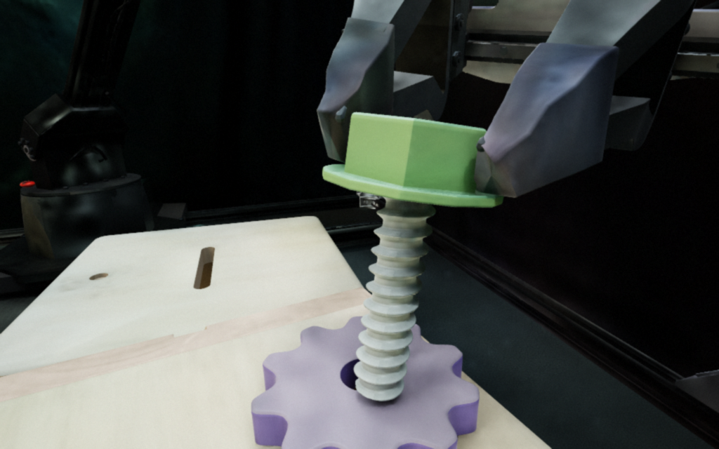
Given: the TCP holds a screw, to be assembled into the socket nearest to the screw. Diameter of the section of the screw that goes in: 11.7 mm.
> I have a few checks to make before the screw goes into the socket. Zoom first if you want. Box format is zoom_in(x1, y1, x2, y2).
zoom_in(260, 130, 570, 440)
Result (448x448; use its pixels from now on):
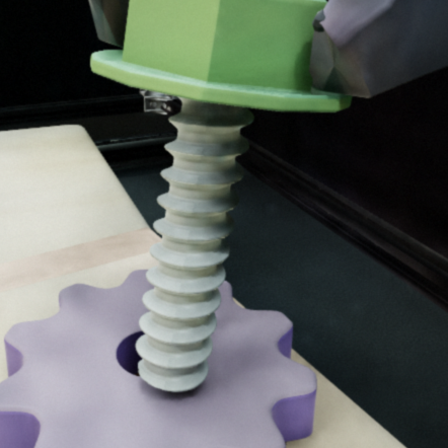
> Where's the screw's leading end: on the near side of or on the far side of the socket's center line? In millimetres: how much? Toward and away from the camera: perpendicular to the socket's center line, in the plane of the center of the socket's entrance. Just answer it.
near side, 6.8 mm
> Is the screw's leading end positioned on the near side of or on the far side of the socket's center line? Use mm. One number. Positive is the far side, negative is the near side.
-6.8
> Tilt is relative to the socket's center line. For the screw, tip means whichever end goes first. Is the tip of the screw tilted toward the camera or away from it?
toward
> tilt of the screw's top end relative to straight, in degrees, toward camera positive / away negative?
-5°
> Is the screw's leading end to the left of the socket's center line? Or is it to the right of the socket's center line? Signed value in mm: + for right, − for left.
3.1
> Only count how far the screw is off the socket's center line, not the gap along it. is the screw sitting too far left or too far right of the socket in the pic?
too far right
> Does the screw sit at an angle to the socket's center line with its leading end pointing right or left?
left
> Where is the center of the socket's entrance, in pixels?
[152, 351]
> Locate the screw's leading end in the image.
[171, 373]
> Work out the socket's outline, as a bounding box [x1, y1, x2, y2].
[116, 329, 188, 377]
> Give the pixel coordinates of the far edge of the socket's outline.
[152, 329]
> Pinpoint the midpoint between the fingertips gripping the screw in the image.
[203, 23]
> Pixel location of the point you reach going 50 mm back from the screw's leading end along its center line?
[224, 53]
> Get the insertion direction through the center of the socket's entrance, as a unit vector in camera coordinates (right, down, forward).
[0.02, 0.95, 0.31]
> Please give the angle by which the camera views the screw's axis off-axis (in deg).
55°
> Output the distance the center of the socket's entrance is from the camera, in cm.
10.3 cm
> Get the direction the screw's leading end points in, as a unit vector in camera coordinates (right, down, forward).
[-0.13, 0.96, 0.23]
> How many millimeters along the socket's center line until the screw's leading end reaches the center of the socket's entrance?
1.3 mm
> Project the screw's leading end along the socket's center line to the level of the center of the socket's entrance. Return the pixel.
[171, 380]
